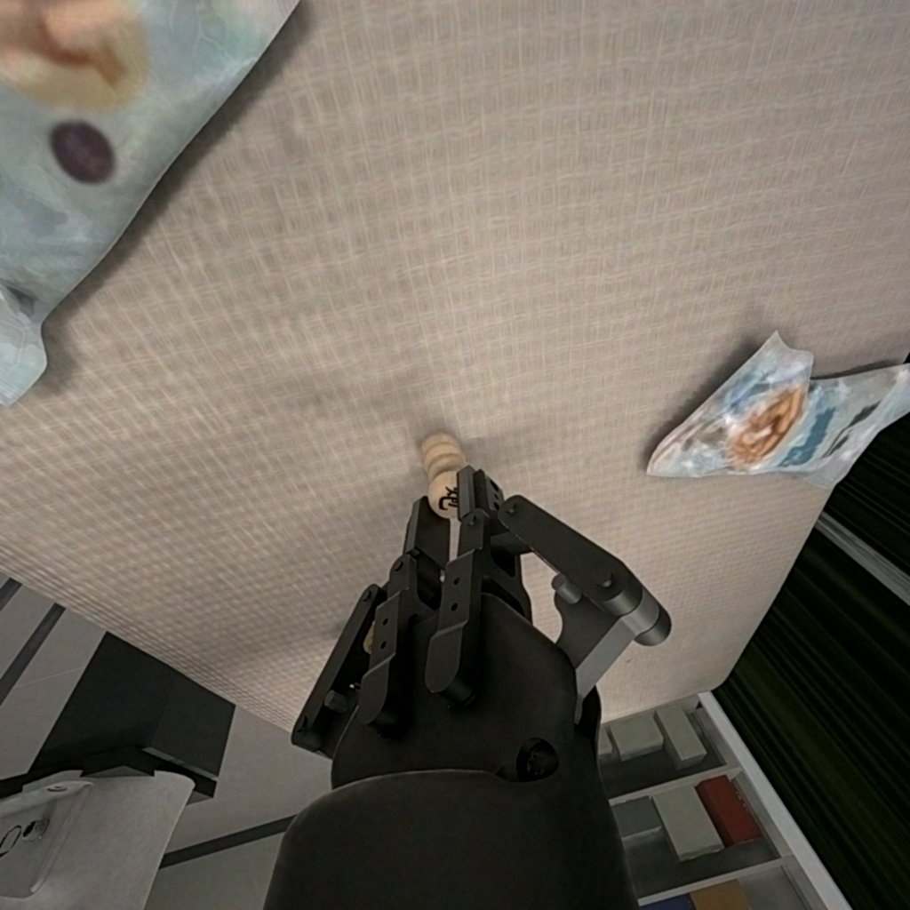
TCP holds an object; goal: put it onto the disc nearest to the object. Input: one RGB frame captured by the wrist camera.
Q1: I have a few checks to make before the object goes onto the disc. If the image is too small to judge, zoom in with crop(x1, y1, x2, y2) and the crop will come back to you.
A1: crop(410, 420, 510, 520)
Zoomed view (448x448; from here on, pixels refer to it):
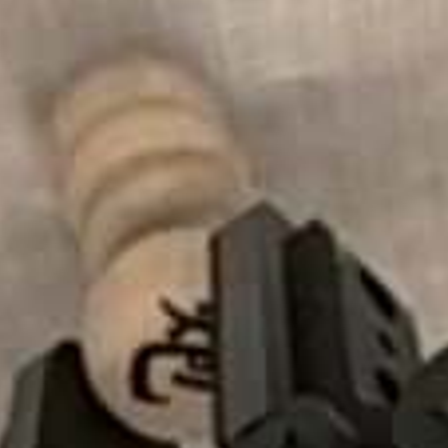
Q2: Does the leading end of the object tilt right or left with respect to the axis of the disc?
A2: Right
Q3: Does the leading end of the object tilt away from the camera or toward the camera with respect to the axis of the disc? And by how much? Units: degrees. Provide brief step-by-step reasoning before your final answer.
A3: Leading end at (194, 310)
10 mm back along its center line: (187, 359)
If it were straight, that would be at (209, 370)
The difference has a component of 13.4 px toward the camera
At about 6.31 px/mm, that's 13.4 / 6.31 = 2.1 mm
Its back end leans asin(2.1 / 10) = 12° that way, so its leading end points away from the camera
=> Away, 12°
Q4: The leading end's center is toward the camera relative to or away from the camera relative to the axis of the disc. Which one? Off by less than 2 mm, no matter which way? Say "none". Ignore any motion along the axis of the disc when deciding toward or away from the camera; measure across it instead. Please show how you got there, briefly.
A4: Leading end at (194, 310), disc at (187, 277)
Gap along the axis ≈ 13.5 mm
Pushed straight on, it lands at (175, 236)
Its miss has a component of 42.5 px toward the camera
Scale that way ≈ 6.01 px/mm
Offset = 42.5 / 6.01 = 7.1 mm
=> Toward
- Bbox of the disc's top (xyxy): [96, 205, 276, 345]
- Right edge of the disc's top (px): (277, 254)
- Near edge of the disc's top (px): (170, 208)
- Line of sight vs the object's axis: 33°
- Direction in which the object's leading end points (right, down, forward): [0.07, -0.47, 0.88]
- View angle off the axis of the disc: 43°
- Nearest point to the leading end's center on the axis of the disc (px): (206, 351)
